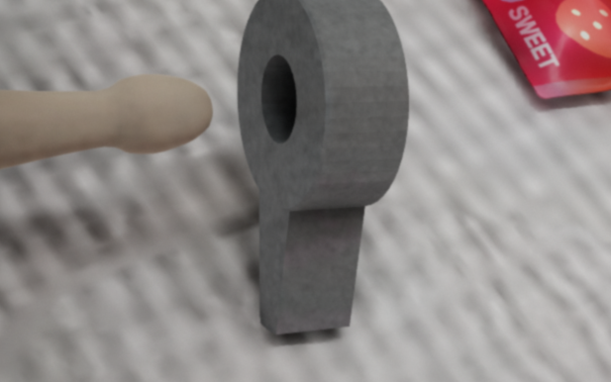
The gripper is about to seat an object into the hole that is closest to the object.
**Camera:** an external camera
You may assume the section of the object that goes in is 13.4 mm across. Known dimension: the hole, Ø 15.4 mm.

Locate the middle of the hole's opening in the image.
(278, 99)
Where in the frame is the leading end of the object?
(210, 107)
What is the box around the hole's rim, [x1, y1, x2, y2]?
[261, 54, 296, 143]
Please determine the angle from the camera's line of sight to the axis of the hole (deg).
67°
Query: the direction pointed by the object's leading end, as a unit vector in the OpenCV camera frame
[0.88, -0.13, 0.46]
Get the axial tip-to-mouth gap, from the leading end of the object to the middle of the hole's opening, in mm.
11 mm
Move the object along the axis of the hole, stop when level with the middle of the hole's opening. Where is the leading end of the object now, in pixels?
(271, 106)
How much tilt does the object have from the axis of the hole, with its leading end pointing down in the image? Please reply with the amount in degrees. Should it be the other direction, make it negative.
-4
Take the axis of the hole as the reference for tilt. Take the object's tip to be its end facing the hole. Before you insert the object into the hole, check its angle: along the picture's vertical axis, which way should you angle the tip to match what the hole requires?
Down
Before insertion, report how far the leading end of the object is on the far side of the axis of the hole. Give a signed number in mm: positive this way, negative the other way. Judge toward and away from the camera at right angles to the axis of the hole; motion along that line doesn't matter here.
3
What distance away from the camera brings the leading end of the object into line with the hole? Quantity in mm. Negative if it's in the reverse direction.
-3
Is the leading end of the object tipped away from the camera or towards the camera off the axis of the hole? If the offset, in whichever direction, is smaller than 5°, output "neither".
neither
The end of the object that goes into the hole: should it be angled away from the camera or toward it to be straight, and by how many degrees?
Away from the camera, 4°
